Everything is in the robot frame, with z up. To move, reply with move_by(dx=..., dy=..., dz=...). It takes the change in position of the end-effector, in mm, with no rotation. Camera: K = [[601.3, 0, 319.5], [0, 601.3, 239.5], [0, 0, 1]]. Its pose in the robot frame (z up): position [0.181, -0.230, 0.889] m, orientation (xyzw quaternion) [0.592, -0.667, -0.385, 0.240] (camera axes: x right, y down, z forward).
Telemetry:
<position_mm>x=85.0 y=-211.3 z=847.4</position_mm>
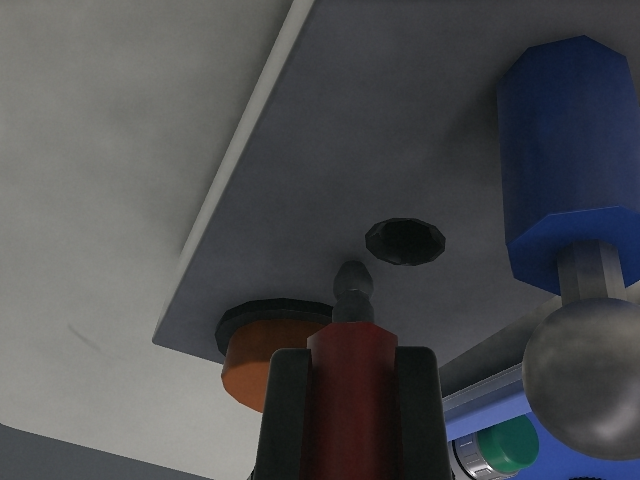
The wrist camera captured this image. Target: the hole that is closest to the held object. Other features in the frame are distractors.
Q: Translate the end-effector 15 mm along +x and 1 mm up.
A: move_by(dx=15.0, dy=0.0, dz=1.0)
